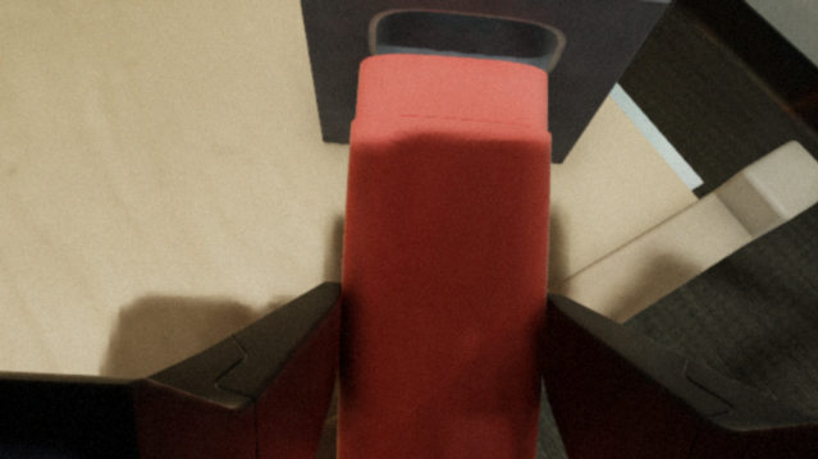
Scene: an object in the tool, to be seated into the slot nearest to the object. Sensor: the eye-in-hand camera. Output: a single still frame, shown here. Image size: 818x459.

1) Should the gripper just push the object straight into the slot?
Not yet. Swing the object's rear end 12° to the near side, pivoting on its leading end. Shift the object 2.6 mm right and 6.1 mm to the far side. Then push it straight in.
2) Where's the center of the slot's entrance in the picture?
[464, 46]
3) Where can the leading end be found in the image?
[452, 76]
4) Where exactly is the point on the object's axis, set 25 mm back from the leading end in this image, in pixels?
[447, 185]
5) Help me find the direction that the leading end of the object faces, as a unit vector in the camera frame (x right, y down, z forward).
[0.06, -0.98, 0.17]
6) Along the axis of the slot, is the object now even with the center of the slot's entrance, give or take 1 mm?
No
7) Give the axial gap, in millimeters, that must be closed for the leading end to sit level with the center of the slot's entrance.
13.6 mm
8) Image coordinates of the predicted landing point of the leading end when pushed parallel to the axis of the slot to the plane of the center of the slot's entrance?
[454, 28]
